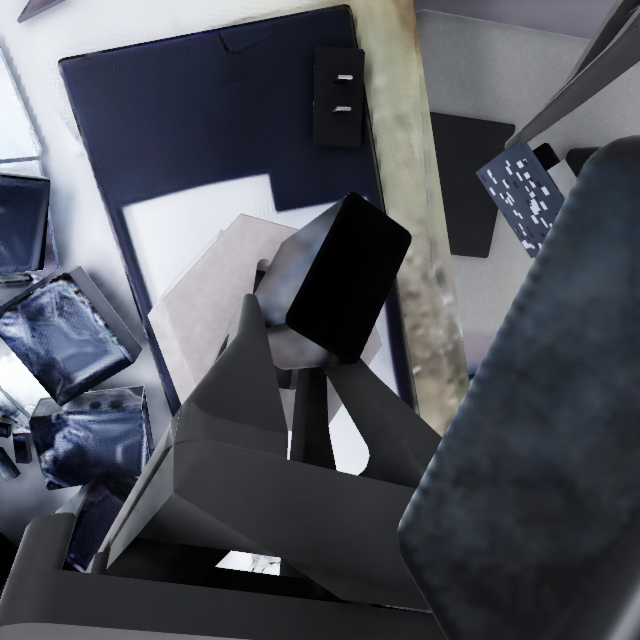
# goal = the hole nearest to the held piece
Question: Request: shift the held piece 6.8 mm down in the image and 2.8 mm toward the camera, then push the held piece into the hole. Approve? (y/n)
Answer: No. Turn the held piece 19.3° counterclockwise, as seen from its tail end. Then make that move, and guide it straight in.
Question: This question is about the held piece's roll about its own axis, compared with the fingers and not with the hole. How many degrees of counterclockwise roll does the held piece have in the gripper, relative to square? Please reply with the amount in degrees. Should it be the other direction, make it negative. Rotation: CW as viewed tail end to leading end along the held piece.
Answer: -12.3
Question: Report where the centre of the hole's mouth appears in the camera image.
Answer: [282, 324]
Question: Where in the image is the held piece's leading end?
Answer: [284, 303]
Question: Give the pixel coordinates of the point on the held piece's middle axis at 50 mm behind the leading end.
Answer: [351, 276]
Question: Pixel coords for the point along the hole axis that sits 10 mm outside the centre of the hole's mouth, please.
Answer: [292, 321]
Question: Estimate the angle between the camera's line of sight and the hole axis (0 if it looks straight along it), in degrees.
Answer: 21.6°
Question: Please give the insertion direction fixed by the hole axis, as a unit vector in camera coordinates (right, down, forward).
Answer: [-0.42, 0.11, 0.90]
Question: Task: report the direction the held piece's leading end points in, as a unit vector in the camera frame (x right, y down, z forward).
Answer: [-0.42, 0.12, 0.90]
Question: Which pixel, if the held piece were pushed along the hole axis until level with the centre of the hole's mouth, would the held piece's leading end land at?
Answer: [283, 304]
